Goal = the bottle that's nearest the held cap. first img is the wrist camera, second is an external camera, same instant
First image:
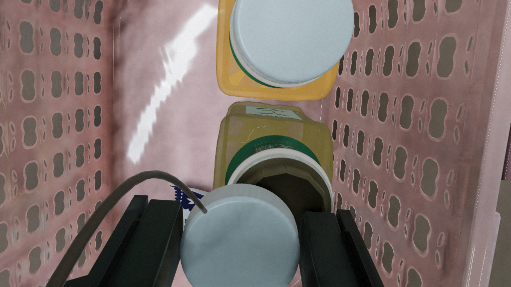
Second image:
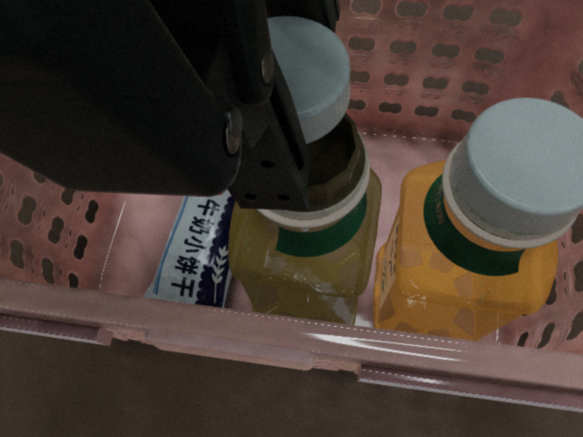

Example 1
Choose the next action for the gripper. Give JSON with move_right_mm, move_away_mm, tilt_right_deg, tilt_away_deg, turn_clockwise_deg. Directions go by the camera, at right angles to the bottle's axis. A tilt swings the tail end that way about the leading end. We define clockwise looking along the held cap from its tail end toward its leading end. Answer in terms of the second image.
{"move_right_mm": 4.6, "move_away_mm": -15.3, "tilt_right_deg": 1, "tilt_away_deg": -1, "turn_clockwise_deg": 0}
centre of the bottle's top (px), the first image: [282, 215]
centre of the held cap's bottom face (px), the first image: [241, 237]
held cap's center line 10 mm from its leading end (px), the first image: [240, 251]
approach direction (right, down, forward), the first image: [-0.02, -0.18, 0.98]
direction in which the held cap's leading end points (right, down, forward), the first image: [-0.01, -0.19, 0.98]
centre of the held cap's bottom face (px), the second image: [285, 93]
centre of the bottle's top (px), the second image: [304, 141]
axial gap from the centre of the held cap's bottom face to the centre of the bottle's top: 3 mm
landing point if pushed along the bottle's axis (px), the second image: [285, 99]
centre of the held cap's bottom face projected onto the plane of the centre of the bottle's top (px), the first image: [241, 234]
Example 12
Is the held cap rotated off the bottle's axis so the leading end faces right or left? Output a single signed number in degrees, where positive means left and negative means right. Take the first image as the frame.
-1
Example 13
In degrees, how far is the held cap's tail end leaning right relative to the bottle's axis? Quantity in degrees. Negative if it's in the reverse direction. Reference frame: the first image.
-1
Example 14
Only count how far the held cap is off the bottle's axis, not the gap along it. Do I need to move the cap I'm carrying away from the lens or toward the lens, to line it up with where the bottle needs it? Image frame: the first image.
I need to move it toward the lens.
